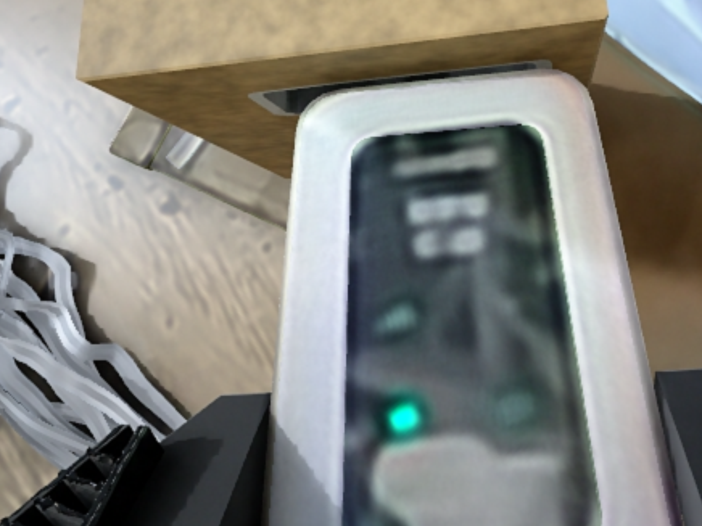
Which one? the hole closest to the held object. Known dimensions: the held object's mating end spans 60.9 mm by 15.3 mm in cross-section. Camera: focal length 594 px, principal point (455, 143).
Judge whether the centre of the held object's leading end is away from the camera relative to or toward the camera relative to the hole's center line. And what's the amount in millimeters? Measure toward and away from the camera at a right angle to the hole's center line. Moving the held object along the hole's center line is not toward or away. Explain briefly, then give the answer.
Leading end at (442, 92), hole at (403, 90)
Gap along the axis ≈ 3.9 mm
Pushed straight in, it lands at (441, 75)
Its miss has a component of 12.5 px toward the camera
Scale that way ≈ 1.6 px/mm
Offset = 12.5 / 1.6 = 7.8 mm
Answer: 7.8 mm toward
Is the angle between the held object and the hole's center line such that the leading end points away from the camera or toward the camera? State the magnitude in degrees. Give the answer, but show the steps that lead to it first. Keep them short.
If it were straight, the held object would be seen about 70° from end-on
It's seen about 57° from end-on
Its back end leans 70 - 57 = 13° toward the camera, so its leading end points away from the camera
Answer: 13° away
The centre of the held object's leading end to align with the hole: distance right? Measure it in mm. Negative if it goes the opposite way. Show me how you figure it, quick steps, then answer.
Leading end at (442, 92), hole at (403, 90)
Gap along the axis ≈ 3.9 mm
Pushed straight in, it lands at (441, 75)
Its miss has a component of 39.0 px right
Scale that way ≈ 4.45 px/mm
Offset = 39.0 / 4.45 = 8.8 mm
Answer: -8.8
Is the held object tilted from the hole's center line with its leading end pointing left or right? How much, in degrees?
1° right
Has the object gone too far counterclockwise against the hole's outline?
No
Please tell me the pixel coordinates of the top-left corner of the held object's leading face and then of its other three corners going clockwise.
(318, 87), (560, 60), (557, 97), (337, 121)
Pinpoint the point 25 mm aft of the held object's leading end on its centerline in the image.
(448, 198)
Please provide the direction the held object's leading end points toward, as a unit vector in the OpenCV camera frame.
[-0.06, -0.88, 0.48]
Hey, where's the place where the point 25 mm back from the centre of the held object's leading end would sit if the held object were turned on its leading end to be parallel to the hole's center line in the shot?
(450, 206)
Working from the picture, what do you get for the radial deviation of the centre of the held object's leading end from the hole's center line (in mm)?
11.7
